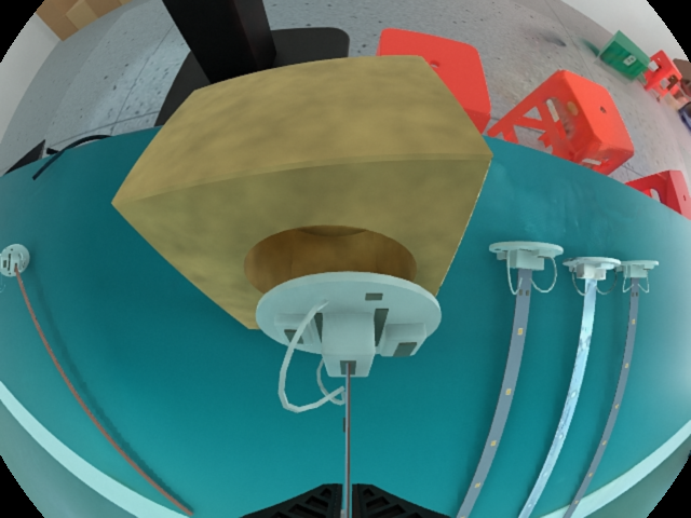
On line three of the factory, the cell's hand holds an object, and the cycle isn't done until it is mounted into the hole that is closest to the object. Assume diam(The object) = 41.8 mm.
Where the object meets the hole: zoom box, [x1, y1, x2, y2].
[140, 138, 520, 518]
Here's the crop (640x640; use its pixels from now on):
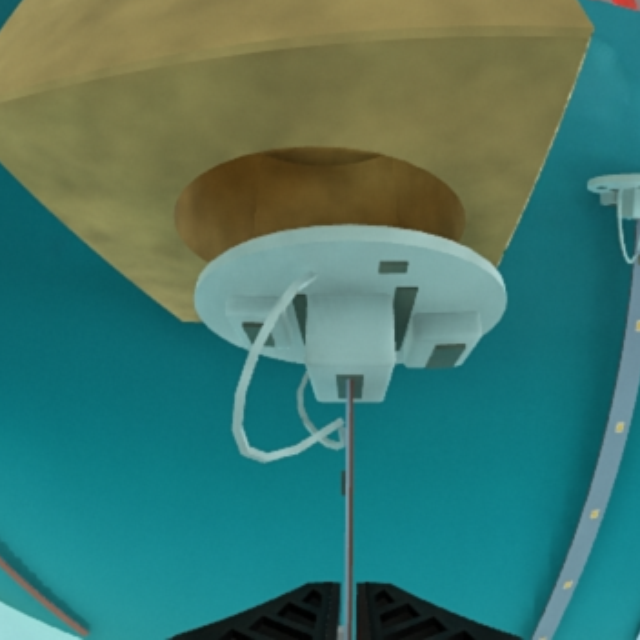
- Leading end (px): (350, 308)
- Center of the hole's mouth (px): (319, 237)
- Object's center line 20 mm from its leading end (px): (349, 454)
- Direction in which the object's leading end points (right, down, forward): [0.01, -0.80, 0.60]
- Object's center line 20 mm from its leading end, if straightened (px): (352, 455)
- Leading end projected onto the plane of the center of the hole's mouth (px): (348, 235)
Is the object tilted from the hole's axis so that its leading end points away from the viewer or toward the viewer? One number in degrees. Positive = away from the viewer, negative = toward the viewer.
5
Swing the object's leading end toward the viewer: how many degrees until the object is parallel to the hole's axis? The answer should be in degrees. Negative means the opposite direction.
5
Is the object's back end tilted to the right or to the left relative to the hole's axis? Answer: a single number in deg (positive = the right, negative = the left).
-1
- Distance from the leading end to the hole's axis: 4.5 mm
